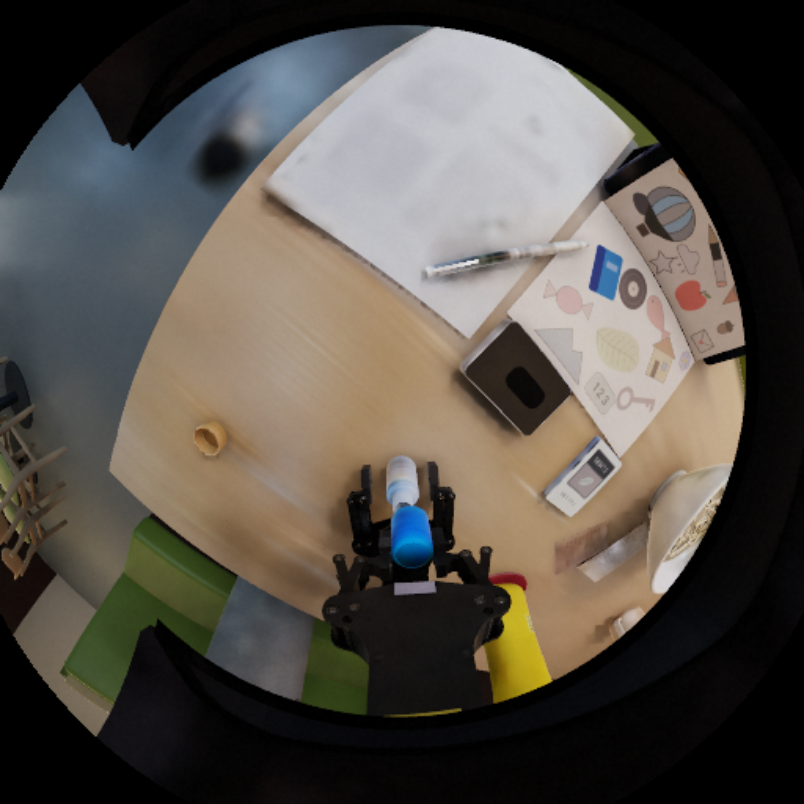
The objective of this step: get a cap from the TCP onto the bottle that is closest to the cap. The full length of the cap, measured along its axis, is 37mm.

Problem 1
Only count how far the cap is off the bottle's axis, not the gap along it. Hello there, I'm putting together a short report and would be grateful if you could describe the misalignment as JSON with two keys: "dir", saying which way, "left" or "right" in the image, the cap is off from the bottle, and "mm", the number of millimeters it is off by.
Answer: {"dir": "right", "mm": 4.4}
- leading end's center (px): (409, 521)
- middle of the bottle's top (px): (403, 509)
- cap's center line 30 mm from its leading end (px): (412, 547)
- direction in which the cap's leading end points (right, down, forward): [-0.02, -0.21, 0.98]
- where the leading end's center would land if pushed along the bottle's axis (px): (408, 504)
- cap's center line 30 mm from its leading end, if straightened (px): (412, 552)
